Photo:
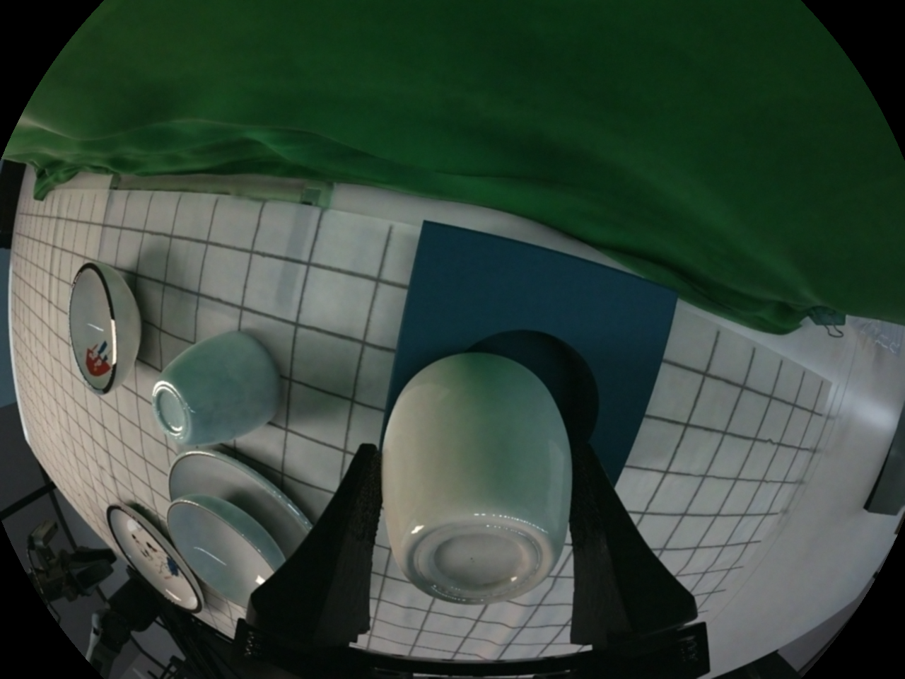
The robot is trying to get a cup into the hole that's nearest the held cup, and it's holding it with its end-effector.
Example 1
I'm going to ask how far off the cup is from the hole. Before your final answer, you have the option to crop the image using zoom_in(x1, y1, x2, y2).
zoom_in(260, 240, 660, 640)
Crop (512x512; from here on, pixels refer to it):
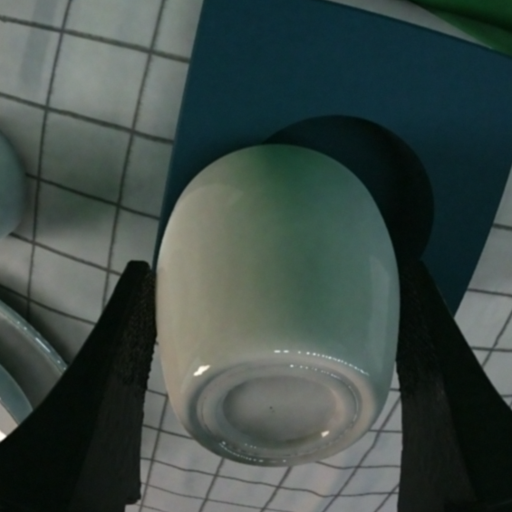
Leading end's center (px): [274, 247]
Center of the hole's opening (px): [331, 223]
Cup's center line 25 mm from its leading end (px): [275, 286]
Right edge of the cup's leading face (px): [380, 225]
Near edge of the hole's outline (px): [312, 117]
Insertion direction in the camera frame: [0.05, -0.15, 0.99]
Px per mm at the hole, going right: 2.8
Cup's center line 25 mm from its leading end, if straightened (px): [274, 281]
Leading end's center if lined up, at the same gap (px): [332, 226]
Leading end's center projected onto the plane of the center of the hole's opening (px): [274, 243]
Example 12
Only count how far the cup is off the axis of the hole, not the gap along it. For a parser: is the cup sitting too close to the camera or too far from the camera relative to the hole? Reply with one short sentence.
It is too far from the camera.
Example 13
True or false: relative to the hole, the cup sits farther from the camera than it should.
True
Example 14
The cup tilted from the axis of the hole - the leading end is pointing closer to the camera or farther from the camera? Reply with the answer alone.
Closer
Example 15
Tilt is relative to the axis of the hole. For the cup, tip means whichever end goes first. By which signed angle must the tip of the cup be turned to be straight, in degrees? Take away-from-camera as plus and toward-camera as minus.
+4°
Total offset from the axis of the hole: 21.7 mm
